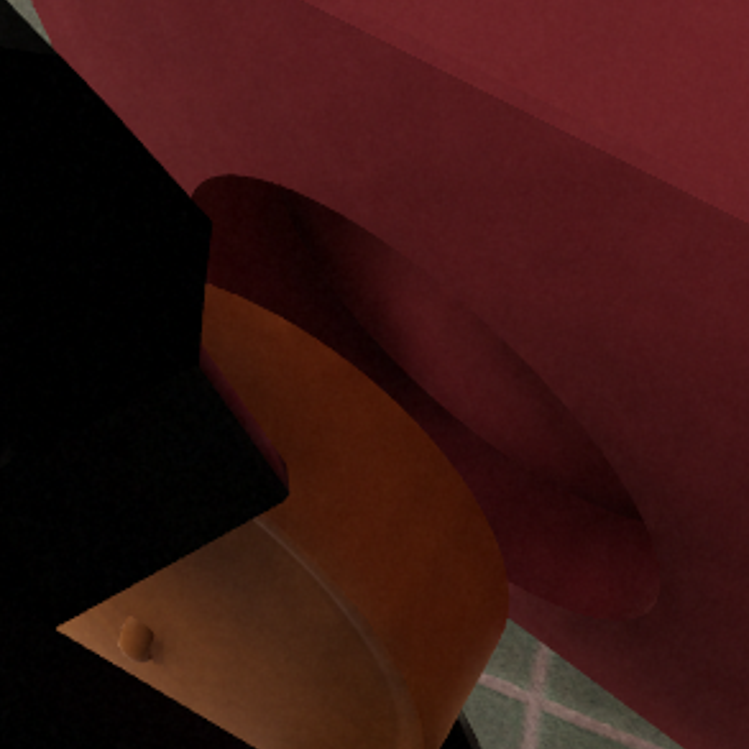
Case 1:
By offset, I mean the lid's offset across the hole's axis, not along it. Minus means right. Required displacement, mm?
-6.0 mm
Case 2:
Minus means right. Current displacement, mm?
6.0 mm
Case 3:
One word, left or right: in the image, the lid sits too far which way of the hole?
left
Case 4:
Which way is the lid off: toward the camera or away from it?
Away from the camera, 4.1 mm.
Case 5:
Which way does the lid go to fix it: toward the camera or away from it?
Toward the camera, 4.1 mm.
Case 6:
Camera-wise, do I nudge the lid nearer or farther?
nearer
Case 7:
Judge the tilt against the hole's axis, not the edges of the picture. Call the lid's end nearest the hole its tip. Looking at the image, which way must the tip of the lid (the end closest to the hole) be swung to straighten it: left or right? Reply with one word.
right
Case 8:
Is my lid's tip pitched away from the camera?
Yes.
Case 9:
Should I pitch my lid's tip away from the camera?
No.
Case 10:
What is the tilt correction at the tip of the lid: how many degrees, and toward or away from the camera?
16° toward the camera
